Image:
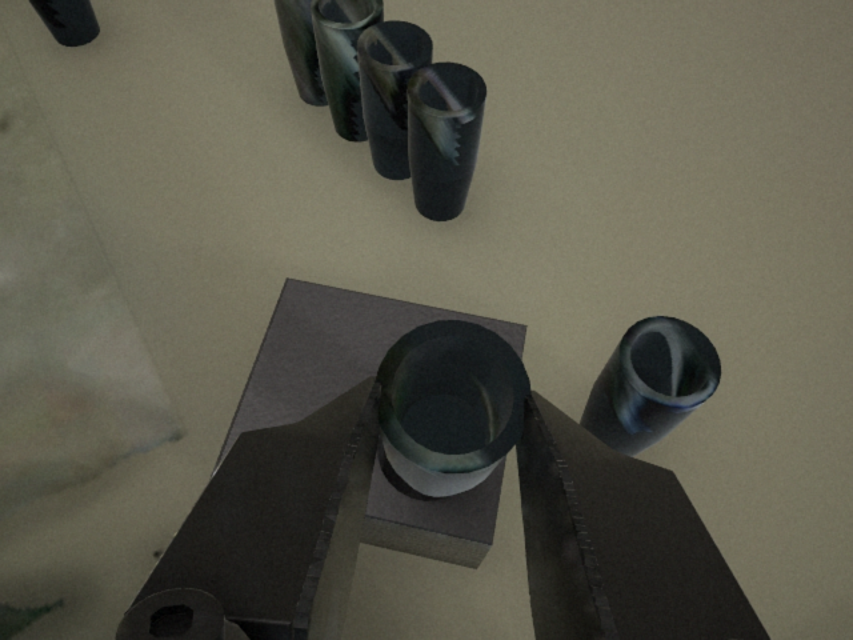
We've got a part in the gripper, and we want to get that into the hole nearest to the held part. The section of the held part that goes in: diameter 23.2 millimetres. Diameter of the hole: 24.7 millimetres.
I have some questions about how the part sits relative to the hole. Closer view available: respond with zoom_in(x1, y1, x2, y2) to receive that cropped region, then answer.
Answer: zoom_in(270, 260, 590, 580)
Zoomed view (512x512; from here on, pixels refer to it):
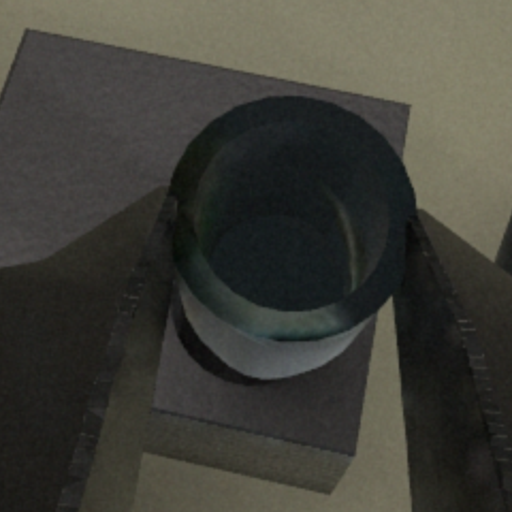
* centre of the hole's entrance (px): [254, 301]
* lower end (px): [268, 310]
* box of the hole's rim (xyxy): [171, 223, 337, 386]
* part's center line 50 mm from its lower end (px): [290, 218]
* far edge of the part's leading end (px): [275, 244]
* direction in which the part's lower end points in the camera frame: [-0.03, 0.37, 0.93]
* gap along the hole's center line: 8.0 mm
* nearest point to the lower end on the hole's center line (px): [255, 284]
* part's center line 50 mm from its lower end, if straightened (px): [287, 157]
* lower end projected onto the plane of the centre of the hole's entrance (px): [265, 326]

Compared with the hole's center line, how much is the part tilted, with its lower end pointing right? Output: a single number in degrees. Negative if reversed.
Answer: -1

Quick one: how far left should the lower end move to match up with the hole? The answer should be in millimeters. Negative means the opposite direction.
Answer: 2.1

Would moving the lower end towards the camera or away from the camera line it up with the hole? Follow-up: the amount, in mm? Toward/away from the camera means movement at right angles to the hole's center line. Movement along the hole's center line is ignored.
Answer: away, 3.5 mm

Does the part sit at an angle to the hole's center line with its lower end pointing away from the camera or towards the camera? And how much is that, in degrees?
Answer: away, 7°

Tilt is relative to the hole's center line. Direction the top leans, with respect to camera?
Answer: Toward the camera.
